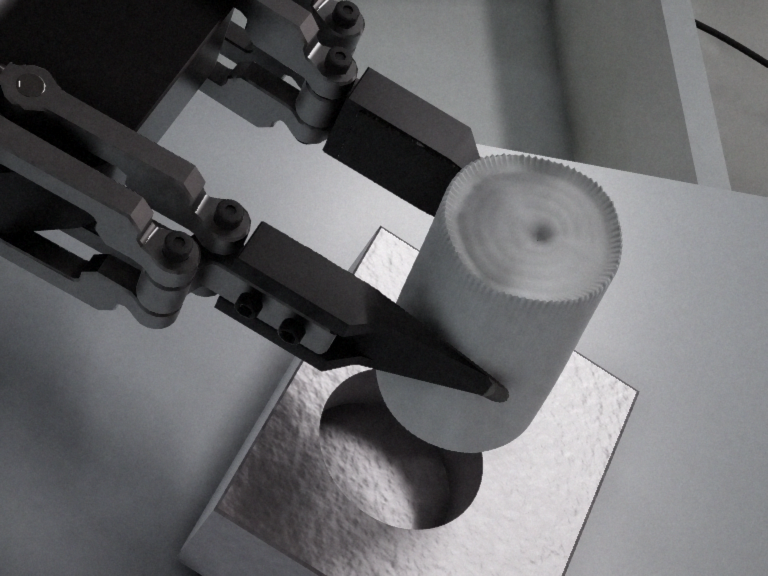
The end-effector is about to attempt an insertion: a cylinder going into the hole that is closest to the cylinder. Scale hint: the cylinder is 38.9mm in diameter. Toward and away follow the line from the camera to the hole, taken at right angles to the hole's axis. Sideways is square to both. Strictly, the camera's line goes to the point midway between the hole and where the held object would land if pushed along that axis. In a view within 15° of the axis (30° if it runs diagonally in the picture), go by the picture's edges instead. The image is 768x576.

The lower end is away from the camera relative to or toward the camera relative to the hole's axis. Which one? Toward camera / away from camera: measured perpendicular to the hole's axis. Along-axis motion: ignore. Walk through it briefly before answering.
Lower end at [456, 381], hole at [402, 446]
Gap along the axis ≈ 18.7 mm
Pushed straight in, it lands at [423, 416]
Its miss has a component of 36.8 px away from the camera
Scale that way ≈ 3.53 px/mm
Offset = 36.8 / 3.53 = 10.4 mm
So: Away
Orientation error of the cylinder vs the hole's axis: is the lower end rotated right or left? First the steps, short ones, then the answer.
Lower end at [456, 381]
50 mm back along its center line: [516, 260]
If it were straight, that would be at [556, 274]
The difference has a component of 38.9 px left
At about 4.94 px/mm, that's 38.9 / 4.94 = 7.9 mm
Its top leans asin(7.9 / 50) = 9° that way, so its lower end points right
So: Right
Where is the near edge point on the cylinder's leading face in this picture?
[407, 435]
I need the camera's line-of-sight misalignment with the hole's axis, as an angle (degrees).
34°
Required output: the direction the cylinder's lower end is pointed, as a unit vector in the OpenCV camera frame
[-0.21, 0.54, 0.82]
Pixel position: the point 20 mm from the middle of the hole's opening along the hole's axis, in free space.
[436, 410]
